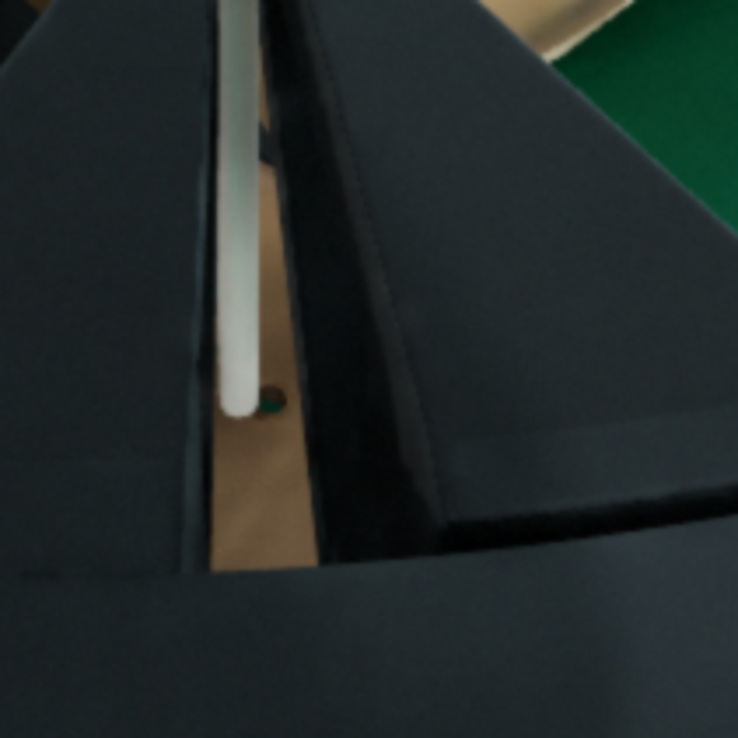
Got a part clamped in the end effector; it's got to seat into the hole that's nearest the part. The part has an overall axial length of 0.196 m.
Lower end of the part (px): [239, 403]
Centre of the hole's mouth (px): [268, 400]
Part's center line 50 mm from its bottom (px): [236, 163]
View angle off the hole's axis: 30 degrees

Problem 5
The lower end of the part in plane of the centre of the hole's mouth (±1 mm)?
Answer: No
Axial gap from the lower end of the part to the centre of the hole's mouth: 0.0026 m
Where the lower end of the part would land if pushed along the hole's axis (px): [238, 413]
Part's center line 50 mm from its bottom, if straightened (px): [245, 164]

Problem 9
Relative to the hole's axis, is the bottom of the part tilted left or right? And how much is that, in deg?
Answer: Right, 1 degree

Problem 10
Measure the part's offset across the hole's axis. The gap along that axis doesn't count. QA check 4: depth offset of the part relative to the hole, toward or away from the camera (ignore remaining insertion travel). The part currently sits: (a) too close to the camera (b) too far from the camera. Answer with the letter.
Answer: a

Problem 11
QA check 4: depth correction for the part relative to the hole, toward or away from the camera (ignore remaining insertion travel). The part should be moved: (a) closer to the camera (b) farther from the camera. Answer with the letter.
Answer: b
